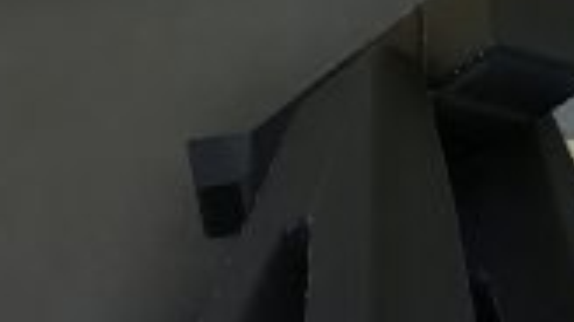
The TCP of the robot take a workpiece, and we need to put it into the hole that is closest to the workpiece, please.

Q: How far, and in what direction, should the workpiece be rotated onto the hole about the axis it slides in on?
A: 17 degrees counterclockwise
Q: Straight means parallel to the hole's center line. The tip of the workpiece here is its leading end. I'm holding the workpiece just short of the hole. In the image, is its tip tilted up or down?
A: Down
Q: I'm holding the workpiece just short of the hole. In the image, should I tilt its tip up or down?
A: Up
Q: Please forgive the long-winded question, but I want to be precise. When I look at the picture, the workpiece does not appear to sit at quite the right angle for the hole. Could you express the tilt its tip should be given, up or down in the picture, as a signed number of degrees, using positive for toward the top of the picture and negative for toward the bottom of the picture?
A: +8°
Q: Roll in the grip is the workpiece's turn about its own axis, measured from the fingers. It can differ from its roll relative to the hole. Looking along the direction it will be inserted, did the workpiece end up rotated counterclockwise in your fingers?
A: Yes
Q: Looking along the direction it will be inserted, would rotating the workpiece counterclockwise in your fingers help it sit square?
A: No
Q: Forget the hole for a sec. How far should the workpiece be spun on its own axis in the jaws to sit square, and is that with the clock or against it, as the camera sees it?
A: 6 degrees with the clock
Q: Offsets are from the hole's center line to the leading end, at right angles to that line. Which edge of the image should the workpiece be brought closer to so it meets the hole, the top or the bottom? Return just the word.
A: top
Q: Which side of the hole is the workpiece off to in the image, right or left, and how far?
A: Right, 2.9 mm
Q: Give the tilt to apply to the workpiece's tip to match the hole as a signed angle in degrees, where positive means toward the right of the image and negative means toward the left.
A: +11°
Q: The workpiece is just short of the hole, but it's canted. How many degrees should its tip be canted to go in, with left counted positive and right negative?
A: -11°
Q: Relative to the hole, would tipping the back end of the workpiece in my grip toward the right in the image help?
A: No
